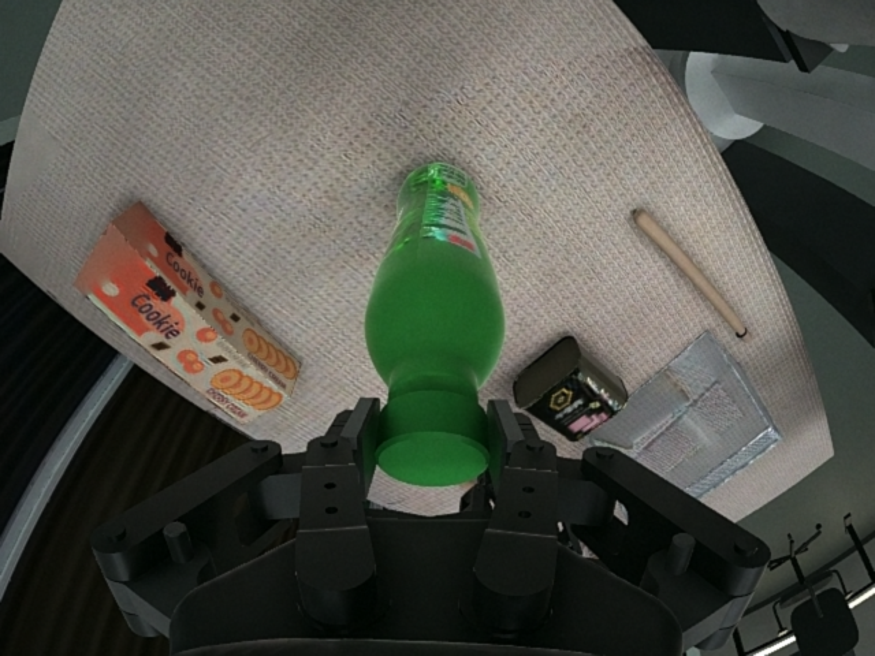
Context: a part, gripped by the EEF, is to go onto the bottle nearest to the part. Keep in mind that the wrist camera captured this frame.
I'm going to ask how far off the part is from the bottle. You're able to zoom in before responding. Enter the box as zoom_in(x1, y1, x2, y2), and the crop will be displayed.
zoom_in(360, 330, 530, 500)
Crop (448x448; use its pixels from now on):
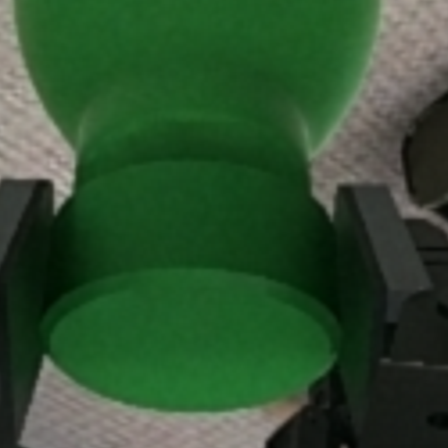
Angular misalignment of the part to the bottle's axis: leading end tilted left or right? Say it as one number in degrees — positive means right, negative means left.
0
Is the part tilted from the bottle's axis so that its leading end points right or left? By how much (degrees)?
0 degrees
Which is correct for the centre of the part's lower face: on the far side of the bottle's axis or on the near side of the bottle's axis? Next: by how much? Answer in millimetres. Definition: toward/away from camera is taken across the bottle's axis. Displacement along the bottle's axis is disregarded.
3.2 mm to the far side
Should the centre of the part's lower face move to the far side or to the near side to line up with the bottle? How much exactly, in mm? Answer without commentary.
3.2 mm to the near side
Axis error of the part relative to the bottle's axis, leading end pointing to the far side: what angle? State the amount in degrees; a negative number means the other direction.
-10
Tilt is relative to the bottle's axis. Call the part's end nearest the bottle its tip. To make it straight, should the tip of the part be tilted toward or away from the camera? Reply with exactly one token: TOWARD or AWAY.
AWAY
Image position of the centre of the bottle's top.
(191, 208)
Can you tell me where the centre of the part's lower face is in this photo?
(193, 245)
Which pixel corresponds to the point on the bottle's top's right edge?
(310, 211)
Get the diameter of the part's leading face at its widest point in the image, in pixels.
285
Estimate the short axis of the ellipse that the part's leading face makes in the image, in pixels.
155
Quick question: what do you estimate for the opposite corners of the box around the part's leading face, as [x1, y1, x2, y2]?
[50, 159, 335, 314]
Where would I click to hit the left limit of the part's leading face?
(51, 240)
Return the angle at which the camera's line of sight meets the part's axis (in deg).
57
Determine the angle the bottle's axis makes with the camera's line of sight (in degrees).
46
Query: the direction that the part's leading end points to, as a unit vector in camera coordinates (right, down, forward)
[0.02, -0.71, 0.71]
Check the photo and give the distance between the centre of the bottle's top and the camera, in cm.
16.2 cm
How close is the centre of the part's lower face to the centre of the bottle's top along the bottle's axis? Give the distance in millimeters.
4.0 mm
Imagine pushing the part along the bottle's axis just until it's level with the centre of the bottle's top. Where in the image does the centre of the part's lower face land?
(193, 224)
